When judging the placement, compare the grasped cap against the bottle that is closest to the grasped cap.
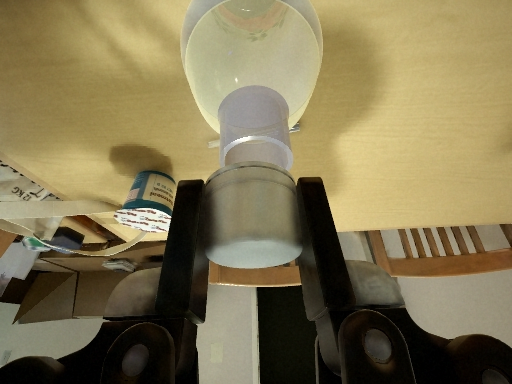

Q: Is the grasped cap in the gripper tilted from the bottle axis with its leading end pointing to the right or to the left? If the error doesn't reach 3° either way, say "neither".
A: neither
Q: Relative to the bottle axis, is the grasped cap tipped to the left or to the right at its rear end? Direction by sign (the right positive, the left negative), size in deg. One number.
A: +0.7
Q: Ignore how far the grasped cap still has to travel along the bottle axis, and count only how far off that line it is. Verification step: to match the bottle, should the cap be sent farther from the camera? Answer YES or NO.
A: NO
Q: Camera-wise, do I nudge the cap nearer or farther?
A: nearer
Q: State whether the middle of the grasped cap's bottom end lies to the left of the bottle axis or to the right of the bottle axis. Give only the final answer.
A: left
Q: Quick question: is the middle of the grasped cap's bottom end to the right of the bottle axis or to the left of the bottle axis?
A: left
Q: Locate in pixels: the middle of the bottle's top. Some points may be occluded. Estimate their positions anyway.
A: [256, 163]
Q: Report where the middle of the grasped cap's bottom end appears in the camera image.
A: [250, 188]
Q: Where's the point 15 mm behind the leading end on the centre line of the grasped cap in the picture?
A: [251, 228]
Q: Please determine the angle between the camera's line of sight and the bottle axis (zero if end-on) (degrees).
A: 50.4
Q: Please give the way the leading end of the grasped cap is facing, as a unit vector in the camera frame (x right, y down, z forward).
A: [-0.04, -0.84, 0.53]
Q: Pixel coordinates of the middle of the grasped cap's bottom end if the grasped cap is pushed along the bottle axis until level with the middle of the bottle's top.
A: [249, 176]
